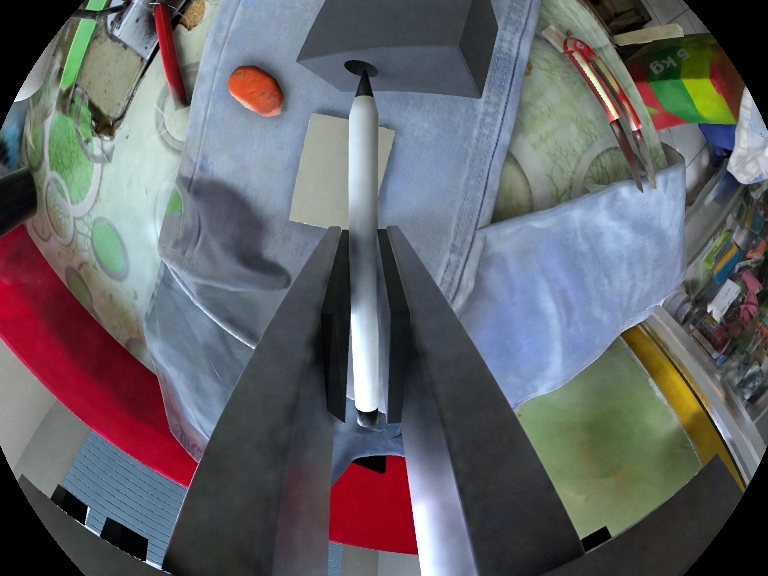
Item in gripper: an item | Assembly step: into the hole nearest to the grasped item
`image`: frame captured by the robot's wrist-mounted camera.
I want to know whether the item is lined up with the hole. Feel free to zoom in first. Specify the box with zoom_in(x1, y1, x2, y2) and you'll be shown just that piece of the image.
zoom_in(280, 0, 420, 140)
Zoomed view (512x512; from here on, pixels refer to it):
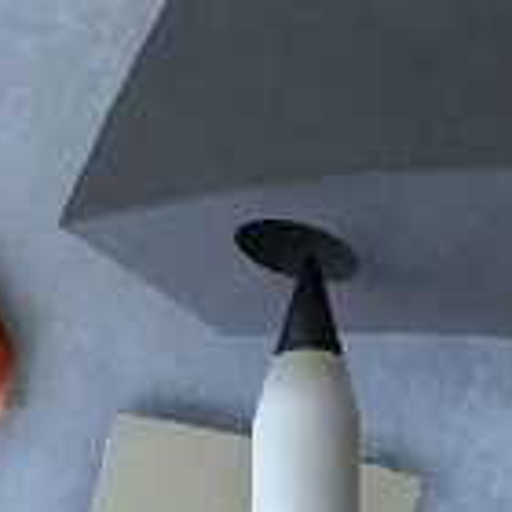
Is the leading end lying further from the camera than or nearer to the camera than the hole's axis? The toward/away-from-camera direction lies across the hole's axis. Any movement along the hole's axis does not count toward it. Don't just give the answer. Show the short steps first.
Leading end at (310, 251), hole at (297, 252)
Gap along the axis ≈ 1.6 mm
Pushed straight in, it lands at (315, 238)
Its miss has a component of 18.7 px nearer to the camera
Scale that way ≈ 4.51 px/mm
Offset = 18.7 / 4.51 = 4.1 mm
Answer: Nearer
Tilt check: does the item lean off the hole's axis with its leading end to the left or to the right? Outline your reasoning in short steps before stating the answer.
Leading end at (310, 251)
20 mm back along its center line: (307, 442)
If it were straight, that would be at (245, 434)
The difference has a component of 61.3 px to the right
At about 11.21 px/mm, that's 61.3 / 11.21 = 5.5 mm
Its rear end leans asin(5.5 / 20) = 16° that way, so its leading end points to the left
Answer: Left
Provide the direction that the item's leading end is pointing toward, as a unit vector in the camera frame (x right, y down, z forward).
[0.00, -0.96, -0.28]
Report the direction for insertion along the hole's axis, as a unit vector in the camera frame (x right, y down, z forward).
[0.28, -0.93, -0.24]
